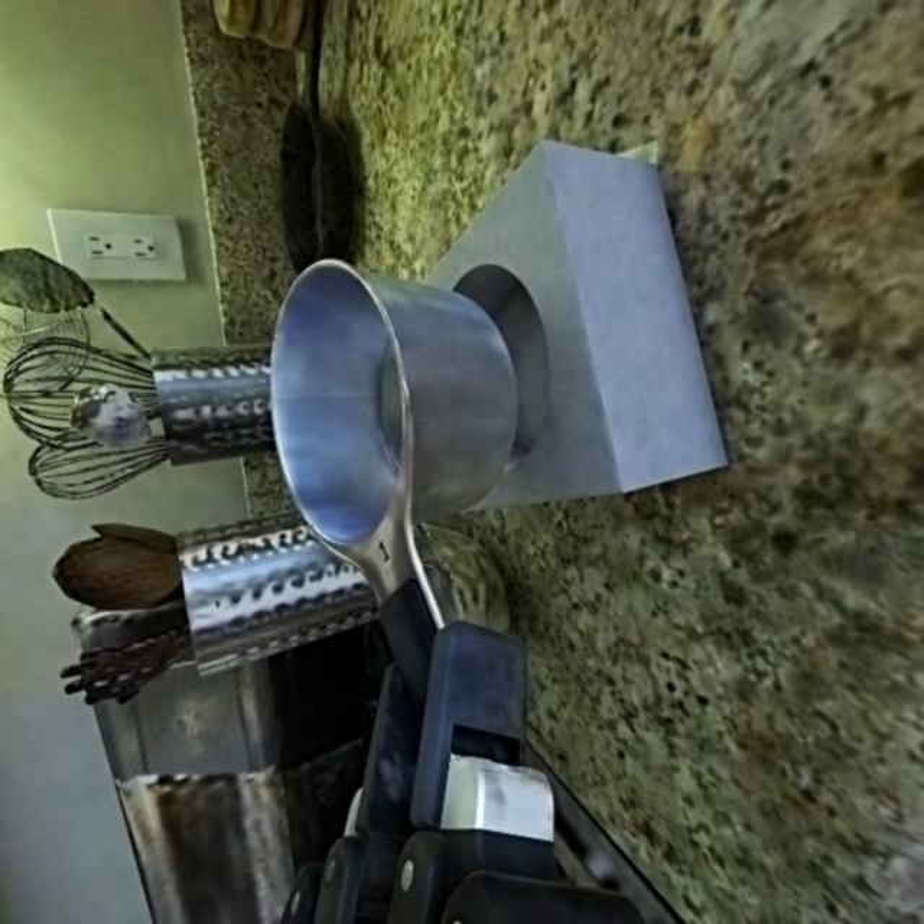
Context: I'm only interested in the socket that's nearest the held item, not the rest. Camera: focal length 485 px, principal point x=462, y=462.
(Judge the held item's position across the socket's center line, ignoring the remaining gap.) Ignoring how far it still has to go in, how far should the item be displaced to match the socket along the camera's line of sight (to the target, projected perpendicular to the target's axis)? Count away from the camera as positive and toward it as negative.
+13 mm
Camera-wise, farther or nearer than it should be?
Nearer
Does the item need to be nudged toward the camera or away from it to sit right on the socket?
Away from it
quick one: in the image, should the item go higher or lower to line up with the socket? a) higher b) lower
a
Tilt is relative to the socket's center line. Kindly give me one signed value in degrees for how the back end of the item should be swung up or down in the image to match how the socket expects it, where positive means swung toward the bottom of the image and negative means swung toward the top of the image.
+3.5°
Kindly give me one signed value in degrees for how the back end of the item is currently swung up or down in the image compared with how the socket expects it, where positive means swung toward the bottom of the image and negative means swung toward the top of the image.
-3.5°
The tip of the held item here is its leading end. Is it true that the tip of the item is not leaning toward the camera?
Yes
